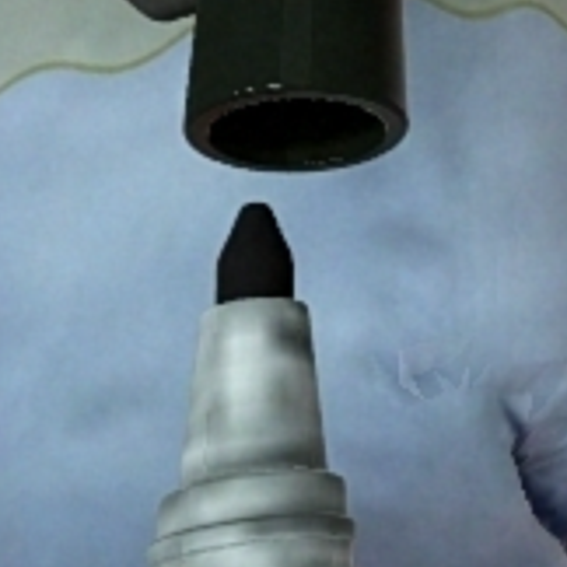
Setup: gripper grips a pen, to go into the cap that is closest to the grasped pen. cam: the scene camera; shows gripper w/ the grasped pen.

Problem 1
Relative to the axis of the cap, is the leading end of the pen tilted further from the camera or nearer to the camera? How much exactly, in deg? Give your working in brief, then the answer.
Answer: If it were straight, the pen would be seen about 70° from end-on
It's seen about 71° from end-on
Its tail end leans 71 - 70 = 1° further from the camera, so its leading end points nearer to the camera
So: 1° nearer
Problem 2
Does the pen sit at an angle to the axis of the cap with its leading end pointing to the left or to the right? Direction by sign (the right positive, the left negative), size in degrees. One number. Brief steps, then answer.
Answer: Leading end at (255, 204)
20 mm back along its center line: (254, 506)
If it were straight, that would be at (242, 506)
The difference has a component of 11.8 px to the right
At about 16.66 px/mm, that's 11.8 / 16.66 = 0.7 mm
Its tail end leans asin(0.7 / 20) = 2° that way, so its leading end points to the left
So: -2
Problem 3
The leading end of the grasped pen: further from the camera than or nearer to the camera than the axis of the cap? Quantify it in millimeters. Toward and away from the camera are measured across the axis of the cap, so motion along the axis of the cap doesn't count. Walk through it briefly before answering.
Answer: Leading end at (255, 204), cap at (298, 134)
Gap along the axis ≈ 6.9 mm
Pushed straight in, it lands at (259, 115)
Its miss has a component of 19.7 px nearer to the camera
Scale that way ≈ 5.37 px/mm
Offset = 19.7 / 5.37 = 3.7 mm
So: 3.7 mm nearer
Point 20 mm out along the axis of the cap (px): (291, 406)
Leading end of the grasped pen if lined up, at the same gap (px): (296, 221)
